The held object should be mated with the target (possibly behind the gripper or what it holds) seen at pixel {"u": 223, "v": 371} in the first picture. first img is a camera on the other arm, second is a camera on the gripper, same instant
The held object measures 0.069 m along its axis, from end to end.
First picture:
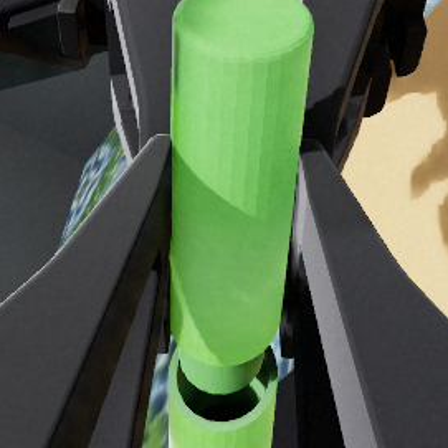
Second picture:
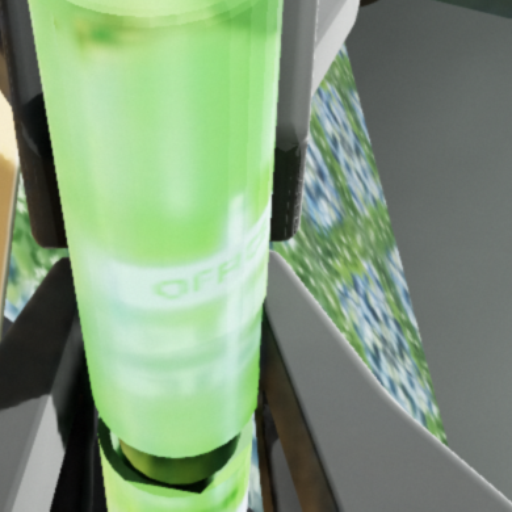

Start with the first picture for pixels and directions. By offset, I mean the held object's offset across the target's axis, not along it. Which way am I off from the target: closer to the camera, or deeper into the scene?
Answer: Deeper into the scene.
